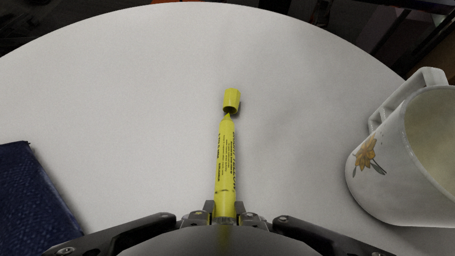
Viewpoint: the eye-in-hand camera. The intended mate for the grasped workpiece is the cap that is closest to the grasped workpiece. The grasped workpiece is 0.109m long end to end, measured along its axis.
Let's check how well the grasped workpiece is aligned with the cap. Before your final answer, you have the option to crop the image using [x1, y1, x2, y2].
[180, 60, 280, 160]
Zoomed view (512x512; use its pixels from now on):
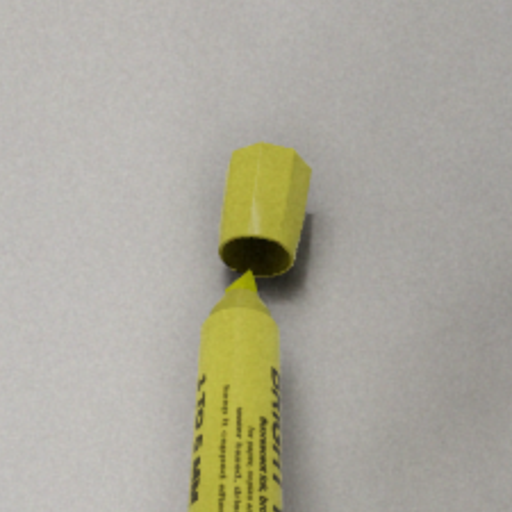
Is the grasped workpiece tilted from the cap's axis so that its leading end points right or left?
Left
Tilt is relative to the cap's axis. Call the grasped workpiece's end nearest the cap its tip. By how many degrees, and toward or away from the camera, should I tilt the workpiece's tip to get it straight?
11.4 degrees, toward the camera.
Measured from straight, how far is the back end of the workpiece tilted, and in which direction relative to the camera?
11.4°, toward the camera
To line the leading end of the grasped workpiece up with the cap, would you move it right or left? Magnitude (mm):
Right, 2.0 mm
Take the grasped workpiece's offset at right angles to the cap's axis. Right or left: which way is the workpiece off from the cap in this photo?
It's off to the left.
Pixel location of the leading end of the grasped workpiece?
(243, 274)
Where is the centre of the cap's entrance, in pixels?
(255, 256)
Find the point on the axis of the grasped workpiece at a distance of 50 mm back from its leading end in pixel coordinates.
(238, 477)
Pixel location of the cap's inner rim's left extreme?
(221, 251)
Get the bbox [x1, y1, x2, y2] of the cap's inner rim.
[221, 236, 290, 276]
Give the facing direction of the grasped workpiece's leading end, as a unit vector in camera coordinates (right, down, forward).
[0.02, -0.77, 0.64]
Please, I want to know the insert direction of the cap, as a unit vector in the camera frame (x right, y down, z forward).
[0.13, -0.87, 0.47]
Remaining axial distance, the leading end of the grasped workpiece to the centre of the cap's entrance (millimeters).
4.5 mm
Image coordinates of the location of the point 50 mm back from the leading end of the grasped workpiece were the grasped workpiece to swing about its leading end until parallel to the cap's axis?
(209, 499)
